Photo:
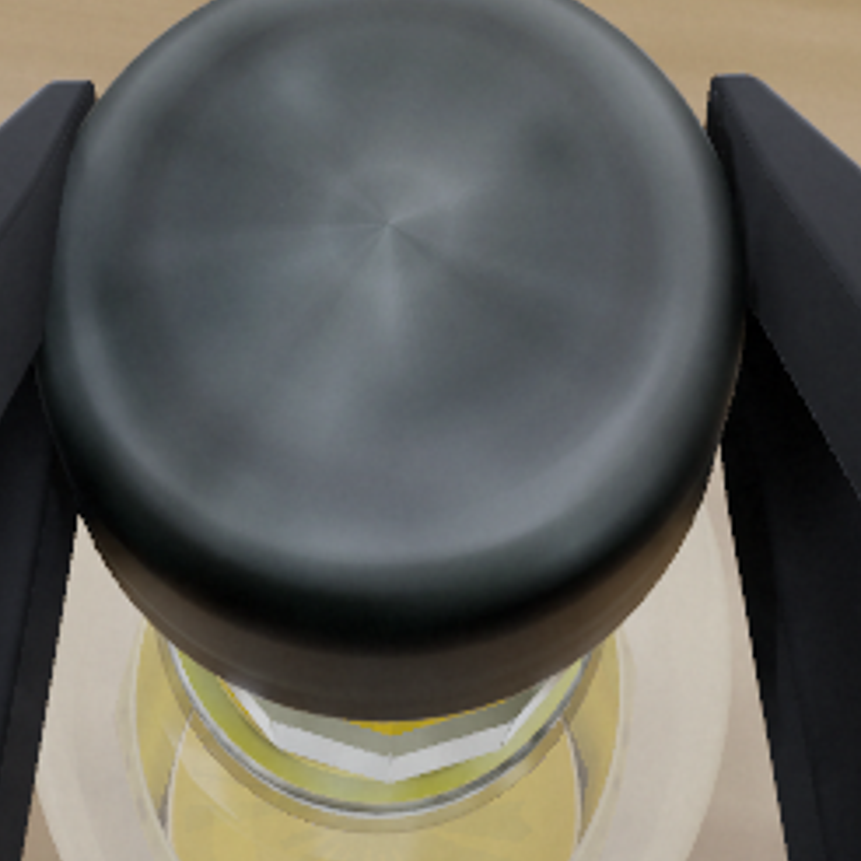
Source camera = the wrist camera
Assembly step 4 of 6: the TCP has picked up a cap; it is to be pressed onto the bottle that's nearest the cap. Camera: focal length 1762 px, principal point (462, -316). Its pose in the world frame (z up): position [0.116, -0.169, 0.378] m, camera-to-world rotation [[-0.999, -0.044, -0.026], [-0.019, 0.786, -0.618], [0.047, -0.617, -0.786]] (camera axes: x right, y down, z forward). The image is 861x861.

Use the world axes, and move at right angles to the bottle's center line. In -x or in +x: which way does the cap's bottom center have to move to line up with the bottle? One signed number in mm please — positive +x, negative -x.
-0.9

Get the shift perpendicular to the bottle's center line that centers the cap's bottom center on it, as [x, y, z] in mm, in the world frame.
[-0.9, -0.1, 0.0]

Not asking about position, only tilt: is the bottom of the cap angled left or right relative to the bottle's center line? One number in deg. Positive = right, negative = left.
2

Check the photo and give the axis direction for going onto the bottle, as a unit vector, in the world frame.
[0.00, 0.00, -1.00]

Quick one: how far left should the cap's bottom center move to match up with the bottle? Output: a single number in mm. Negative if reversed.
-0.9

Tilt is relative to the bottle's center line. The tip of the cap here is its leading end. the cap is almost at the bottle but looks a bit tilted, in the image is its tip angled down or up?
its tip is angled down.

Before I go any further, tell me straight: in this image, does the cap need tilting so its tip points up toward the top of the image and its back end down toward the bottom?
Yes

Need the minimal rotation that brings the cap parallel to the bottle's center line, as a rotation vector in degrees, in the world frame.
[-5, -2, 0]
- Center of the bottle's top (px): (397, 496)
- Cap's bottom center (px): (393, 356)
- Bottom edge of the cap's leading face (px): (383, 726)
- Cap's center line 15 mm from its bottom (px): (390, 249)
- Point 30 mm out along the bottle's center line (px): (405, 381)
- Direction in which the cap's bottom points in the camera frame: [-0.02, 0.69, 0.73]
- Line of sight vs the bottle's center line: 13°

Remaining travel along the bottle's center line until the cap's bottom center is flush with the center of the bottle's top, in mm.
Hard to tell from nearly end-on: probably 23 to 39 mm. A side view would help.
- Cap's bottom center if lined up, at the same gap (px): (407, 354)
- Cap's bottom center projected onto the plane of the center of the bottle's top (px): (385, 497)
